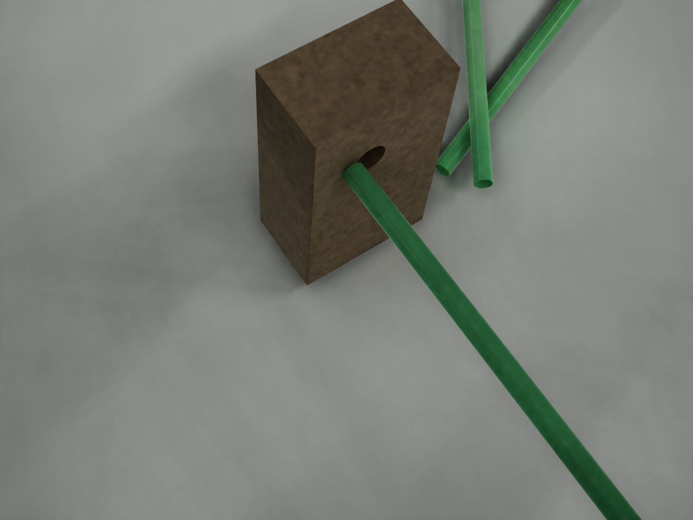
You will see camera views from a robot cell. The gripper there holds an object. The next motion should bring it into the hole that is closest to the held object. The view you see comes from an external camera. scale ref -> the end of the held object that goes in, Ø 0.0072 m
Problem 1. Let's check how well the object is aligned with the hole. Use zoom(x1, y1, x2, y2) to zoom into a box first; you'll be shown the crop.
zoom(290, 110, 420, 240)
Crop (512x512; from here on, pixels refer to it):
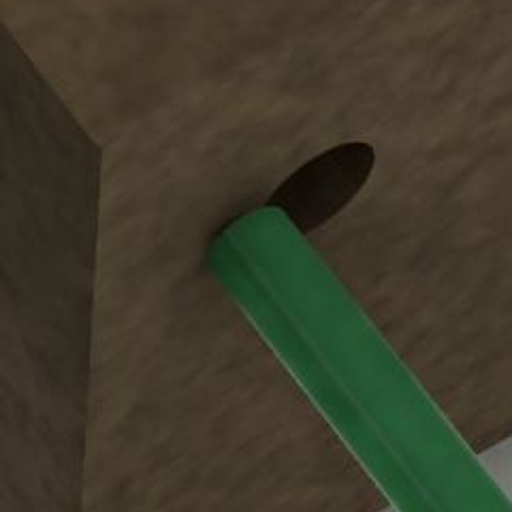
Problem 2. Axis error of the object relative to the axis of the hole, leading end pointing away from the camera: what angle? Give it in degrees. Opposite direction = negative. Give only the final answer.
3.2
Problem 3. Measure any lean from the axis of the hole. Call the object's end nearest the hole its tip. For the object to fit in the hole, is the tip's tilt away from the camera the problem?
Yes
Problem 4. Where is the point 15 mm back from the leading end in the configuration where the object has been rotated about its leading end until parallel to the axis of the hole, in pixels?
(356, 382)
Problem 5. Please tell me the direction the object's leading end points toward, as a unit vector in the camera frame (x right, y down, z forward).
[-0.55, -0.74, 0.40]
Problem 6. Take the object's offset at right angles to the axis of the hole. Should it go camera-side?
No.
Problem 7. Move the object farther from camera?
Yes
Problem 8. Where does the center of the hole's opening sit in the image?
(315, 192)
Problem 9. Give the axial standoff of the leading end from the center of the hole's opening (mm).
1.0
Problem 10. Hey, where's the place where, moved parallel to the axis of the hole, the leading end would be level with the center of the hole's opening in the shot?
(239, 230)
